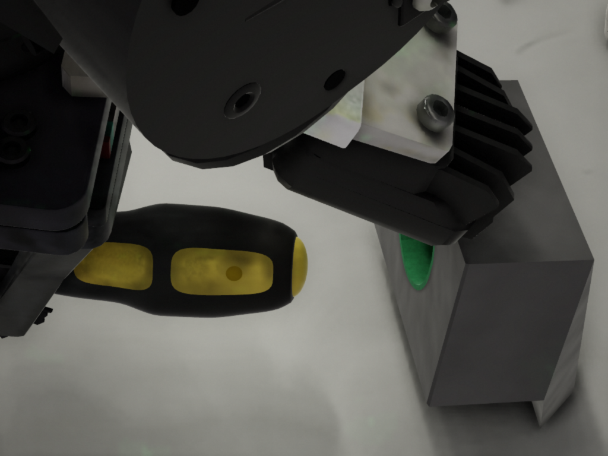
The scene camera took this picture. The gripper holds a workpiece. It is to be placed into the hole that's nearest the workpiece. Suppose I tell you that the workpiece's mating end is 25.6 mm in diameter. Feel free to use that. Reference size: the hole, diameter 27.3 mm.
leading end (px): (307,267)
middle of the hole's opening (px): (416,226)
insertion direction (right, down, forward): [0.98, -0.03, 0.21]
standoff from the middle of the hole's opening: 26 mm
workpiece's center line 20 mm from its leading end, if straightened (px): (220,270)
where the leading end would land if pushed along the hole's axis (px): (419,263)
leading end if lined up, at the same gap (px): (305,229)
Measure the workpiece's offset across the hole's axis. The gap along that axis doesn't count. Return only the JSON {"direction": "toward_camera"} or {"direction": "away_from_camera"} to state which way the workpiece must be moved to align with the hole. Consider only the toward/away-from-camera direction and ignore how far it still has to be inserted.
{"direction": "away_from_camera"}
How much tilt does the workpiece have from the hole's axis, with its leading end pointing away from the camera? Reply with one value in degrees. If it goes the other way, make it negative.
-16
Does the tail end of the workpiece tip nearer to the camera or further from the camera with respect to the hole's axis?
further
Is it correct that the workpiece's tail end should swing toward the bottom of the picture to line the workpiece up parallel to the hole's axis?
yes
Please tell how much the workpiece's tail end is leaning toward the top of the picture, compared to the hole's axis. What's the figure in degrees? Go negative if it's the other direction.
5
